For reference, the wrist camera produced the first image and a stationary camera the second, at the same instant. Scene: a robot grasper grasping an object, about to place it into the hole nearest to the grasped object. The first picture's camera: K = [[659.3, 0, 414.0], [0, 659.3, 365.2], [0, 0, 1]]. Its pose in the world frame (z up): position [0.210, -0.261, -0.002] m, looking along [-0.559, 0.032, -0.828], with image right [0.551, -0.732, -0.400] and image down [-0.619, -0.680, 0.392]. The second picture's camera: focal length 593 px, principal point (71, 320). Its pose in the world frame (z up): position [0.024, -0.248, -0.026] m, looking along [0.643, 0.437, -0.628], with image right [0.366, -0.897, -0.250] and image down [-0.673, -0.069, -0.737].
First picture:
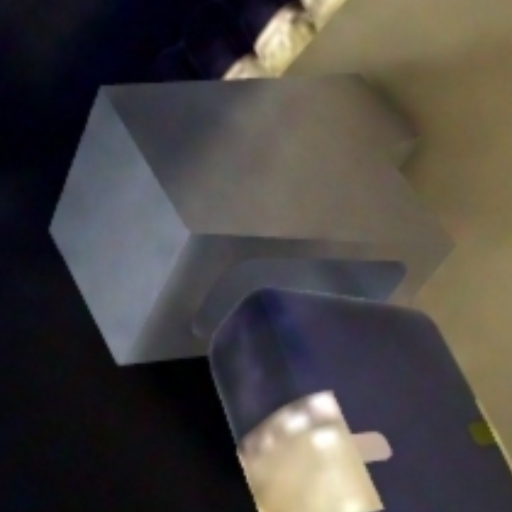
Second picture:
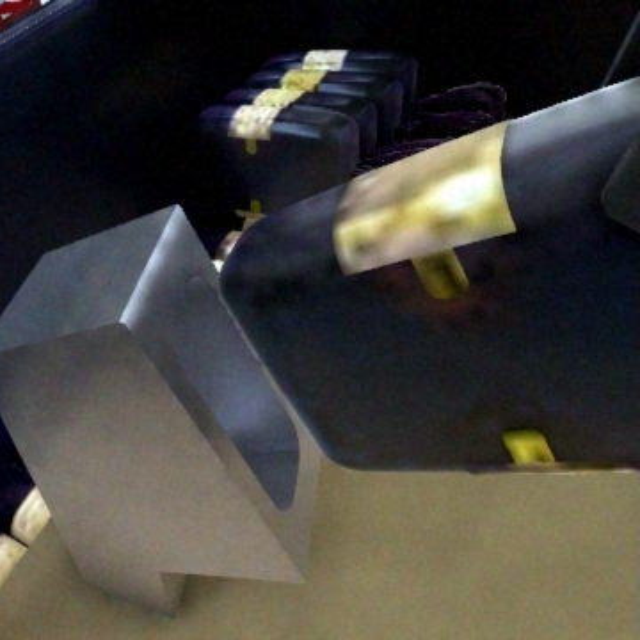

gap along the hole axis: 9.5 mm
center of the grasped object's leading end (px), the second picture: (277, 355)
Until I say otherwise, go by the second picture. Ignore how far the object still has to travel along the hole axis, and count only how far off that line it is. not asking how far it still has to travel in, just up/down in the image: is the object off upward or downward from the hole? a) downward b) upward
b
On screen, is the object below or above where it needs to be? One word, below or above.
above
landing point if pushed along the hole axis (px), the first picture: (302, 282)
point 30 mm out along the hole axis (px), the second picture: (385, 380)
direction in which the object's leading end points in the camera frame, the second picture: [-0.64, 0.21, 0.74]
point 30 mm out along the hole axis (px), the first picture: (373, 391)
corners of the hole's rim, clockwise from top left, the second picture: (197, 261), (303, 438), (289, 526), (164, 342)
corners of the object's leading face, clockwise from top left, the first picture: (255, 276), (412, 301), (370, 338), (212, 325)
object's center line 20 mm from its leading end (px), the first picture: (354, 385)
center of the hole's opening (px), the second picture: (244, 398)
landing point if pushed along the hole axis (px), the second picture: (237, 362)
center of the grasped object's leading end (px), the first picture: (321, 312)
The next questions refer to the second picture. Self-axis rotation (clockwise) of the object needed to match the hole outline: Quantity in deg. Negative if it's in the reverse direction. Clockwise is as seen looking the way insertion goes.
-5
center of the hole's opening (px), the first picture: (310, 297)
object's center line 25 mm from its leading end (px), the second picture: (395, 333)
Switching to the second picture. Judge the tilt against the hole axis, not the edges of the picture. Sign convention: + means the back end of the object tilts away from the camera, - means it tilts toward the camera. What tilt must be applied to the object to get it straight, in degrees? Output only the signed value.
+8
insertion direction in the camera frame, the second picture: [-0.75, 0.20, 0.63]
